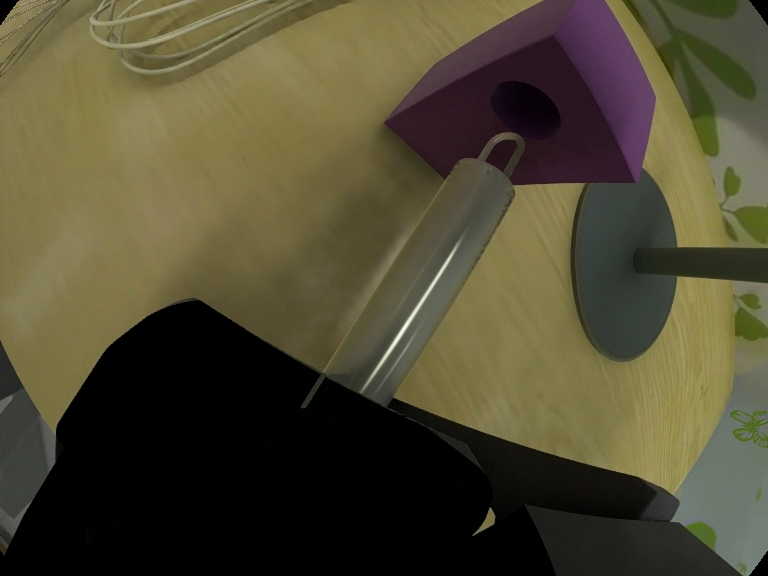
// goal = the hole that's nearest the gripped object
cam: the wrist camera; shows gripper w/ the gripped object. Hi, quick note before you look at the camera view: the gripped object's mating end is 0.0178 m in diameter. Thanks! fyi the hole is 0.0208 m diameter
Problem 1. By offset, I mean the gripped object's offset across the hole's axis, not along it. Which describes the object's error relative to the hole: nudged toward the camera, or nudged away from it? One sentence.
It's nudged away from the camera.
